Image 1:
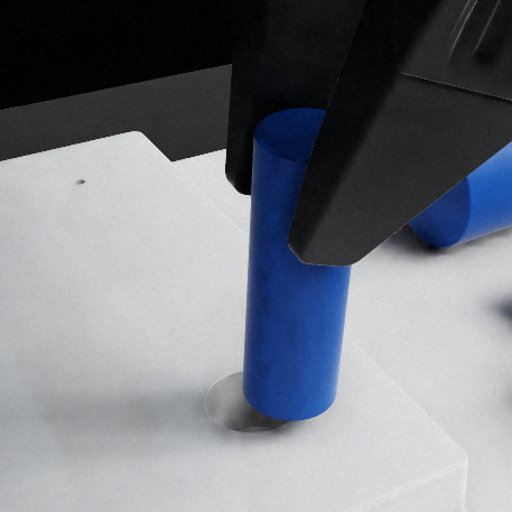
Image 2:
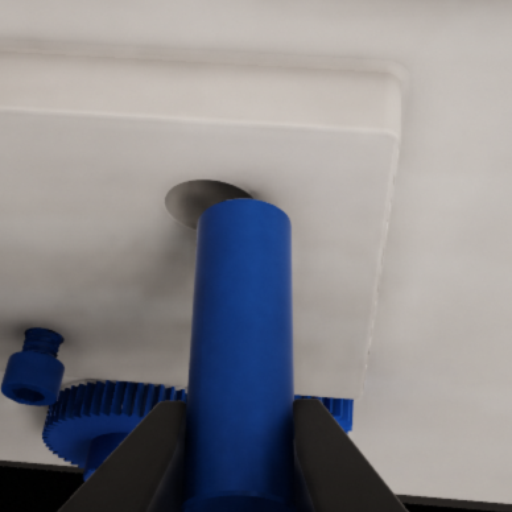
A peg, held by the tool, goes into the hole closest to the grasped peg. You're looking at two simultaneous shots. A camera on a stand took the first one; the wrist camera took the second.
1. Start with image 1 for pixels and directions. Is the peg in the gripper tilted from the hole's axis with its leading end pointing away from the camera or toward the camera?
Away
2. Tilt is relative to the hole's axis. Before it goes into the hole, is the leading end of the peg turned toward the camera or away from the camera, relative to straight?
away
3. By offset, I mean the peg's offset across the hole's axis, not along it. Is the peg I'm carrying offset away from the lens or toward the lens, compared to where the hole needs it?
It's offset toward the lens.
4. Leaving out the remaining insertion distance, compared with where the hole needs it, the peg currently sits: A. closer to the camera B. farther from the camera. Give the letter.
A
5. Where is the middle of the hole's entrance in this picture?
(253, 399)
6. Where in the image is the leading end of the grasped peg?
(289, 389)
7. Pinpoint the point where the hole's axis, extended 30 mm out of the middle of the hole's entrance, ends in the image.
(246, 254)
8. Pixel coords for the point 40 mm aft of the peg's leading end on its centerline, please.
(305, 189)
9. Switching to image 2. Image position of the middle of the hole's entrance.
(211, 208)
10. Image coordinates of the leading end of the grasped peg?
(244, 224)
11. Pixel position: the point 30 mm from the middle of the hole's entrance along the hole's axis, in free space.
(187, 362)
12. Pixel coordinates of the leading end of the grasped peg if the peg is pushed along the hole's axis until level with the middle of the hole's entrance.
(247, 198)
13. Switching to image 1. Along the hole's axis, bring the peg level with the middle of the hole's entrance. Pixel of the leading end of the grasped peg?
(290, 413)
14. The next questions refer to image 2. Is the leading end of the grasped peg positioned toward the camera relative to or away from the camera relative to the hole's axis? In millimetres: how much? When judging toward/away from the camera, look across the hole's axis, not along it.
Toward, 5 mm
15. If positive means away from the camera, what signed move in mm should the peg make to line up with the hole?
+5 mm
